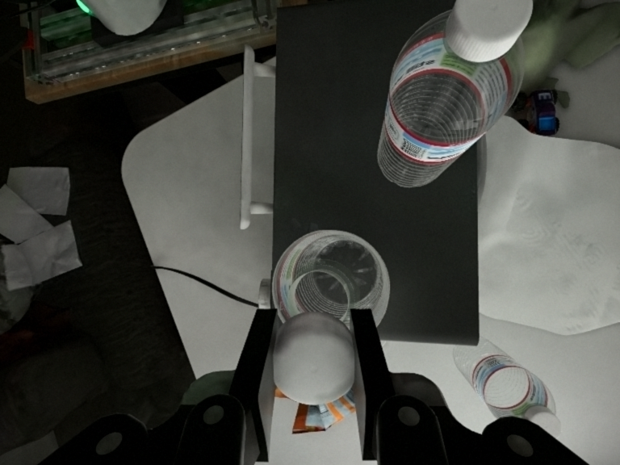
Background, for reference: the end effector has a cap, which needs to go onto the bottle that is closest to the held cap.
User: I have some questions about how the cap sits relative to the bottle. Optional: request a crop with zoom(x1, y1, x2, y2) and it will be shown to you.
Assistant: zoom(220, 240, 410, 430)
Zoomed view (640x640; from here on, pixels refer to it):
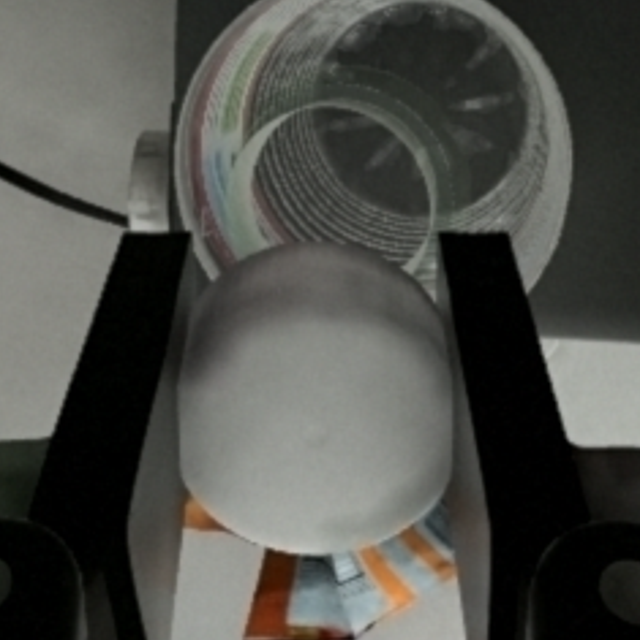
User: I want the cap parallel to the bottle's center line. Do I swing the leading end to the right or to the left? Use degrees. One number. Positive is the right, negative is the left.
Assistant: 9
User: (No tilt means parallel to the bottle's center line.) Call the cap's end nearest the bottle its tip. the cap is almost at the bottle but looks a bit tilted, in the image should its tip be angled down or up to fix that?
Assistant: its tip should be angled down.
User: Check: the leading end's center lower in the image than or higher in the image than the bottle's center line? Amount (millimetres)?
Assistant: lower, 13 mm
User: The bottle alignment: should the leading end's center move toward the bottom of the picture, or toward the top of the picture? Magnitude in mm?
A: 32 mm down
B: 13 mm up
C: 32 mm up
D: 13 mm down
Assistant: B
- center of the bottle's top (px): (339, 196)
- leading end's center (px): (315, 363)
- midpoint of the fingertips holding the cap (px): (315, 303)
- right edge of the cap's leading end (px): (452, 359)
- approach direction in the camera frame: [0.17, 0.05, 0.98]
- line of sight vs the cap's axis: 34 deg
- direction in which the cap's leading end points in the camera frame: [0.02, -0.24, 0.97]
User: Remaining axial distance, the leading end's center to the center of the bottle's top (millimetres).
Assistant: Hard to tell from nearly end-on: roughly 19 to 34 mm. A side view would help.
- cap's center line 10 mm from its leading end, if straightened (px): (297, 398)
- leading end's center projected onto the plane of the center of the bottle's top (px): (348, 298)
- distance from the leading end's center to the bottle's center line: 13 mm
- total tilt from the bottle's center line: 19 deg
